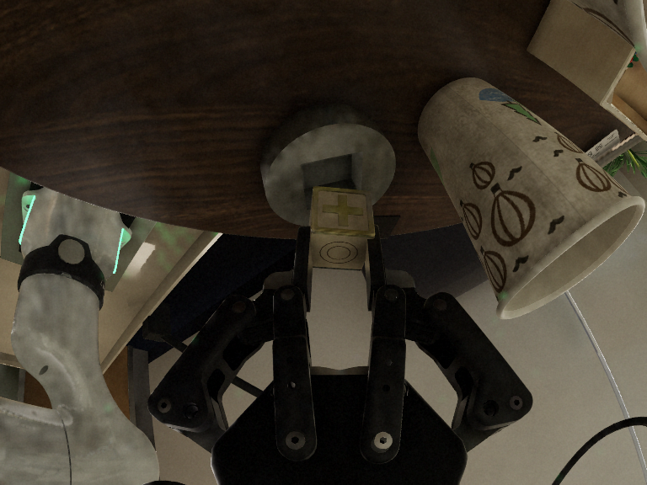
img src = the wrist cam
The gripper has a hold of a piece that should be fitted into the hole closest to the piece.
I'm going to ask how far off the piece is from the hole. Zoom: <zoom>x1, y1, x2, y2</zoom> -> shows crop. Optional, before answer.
<zoom>230, 130, 380, 280</zoom>
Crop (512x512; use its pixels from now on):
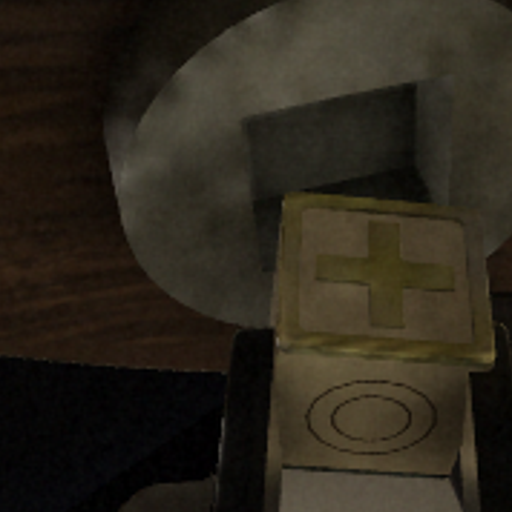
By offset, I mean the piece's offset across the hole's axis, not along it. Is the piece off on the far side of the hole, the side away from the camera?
Yes
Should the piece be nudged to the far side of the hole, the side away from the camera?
No
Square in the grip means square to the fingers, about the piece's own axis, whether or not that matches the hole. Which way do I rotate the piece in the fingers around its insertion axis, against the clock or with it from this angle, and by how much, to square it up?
Against the clock, 8°
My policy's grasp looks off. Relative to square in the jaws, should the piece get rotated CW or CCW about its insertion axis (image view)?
CCW
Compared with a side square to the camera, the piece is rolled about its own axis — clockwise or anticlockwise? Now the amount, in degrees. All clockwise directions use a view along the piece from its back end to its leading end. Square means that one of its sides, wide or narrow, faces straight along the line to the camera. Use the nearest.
9 deg clockwise
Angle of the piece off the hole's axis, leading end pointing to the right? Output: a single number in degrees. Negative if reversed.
15
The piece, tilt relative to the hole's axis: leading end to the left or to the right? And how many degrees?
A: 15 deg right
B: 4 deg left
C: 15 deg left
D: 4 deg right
A
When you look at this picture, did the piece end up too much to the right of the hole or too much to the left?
left
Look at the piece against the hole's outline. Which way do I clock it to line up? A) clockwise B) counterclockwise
B
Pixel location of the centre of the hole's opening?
(353, 178)
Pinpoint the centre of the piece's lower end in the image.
(368, 267)
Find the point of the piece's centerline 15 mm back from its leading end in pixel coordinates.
(370, 341)
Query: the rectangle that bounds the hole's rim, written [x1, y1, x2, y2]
[240, 73, 454, 274]
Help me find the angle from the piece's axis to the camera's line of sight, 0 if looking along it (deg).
48
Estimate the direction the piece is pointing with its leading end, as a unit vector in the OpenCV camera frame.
[0.01, -0.81, 0.58]
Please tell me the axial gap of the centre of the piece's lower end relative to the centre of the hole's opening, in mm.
9.5
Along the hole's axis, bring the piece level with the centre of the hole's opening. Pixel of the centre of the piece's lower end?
(351, 225)
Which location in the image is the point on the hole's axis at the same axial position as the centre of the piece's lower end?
(370, 219)
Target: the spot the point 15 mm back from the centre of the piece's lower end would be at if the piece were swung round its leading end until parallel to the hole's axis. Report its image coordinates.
(397, 338)
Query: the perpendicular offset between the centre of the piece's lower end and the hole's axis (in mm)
10.6
